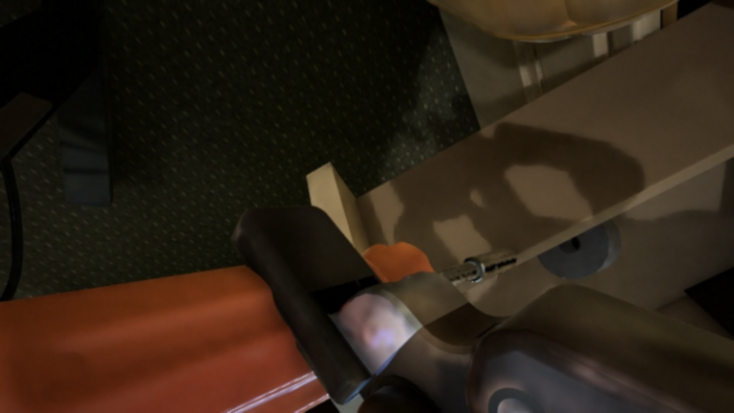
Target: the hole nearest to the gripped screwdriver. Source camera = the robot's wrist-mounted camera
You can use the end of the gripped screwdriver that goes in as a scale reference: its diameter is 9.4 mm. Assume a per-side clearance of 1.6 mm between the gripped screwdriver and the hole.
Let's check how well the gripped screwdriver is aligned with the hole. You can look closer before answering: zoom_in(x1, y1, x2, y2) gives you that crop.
zoom_in(490, 170, 620, 300)
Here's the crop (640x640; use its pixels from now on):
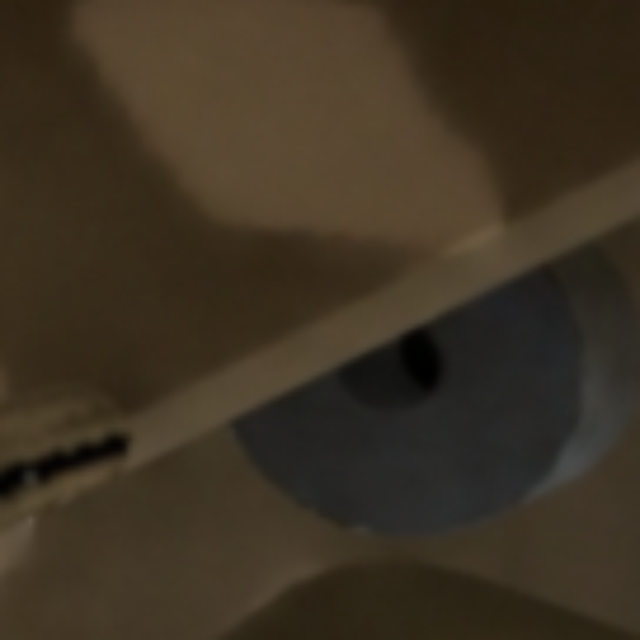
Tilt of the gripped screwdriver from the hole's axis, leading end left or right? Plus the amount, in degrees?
Left, 1°
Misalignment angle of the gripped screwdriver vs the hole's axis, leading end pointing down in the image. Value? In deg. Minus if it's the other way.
-2
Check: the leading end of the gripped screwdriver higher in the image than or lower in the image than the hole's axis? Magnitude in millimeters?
Higher, 0.5 mm
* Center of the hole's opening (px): (387, 363)
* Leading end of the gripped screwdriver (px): (121, 419)
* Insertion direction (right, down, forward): [0.65, 0.01, 0.76]
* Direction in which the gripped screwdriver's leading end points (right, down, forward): [0.63, -0.02, 0.77]
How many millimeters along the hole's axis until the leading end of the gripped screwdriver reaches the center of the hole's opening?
Unclear from nearly end-on: probably 82 to 112 mm. A side view would settle it.
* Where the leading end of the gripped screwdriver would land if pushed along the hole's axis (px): (399, 360)
